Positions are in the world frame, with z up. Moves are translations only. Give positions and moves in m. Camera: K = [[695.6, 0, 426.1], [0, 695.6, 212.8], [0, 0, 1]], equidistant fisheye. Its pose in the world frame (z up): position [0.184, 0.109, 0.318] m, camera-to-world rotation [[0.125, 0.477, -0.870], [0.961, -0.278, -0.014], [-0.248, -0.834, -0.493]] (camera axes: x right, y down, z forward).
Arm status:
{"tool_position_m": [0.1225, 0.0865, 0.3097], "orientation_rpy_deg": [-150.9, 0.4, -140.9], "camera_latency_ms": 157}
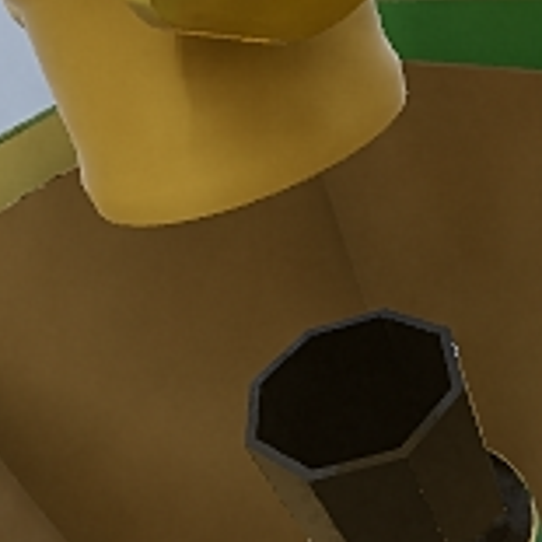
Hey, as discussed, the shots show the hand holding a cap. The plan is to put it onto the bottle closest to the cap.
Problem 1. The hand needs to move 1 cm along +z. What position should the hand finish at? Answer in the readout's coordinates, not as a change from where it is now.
[0.1225, 0.0865, 0.3197]

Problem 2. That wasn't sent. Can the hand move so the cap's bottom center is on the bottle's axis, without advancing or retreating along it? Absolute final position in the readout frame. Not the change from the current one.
[0.1271, 0.0873, 0.3097]

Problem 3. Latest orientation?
[-150.9, 0.4, -140.9]
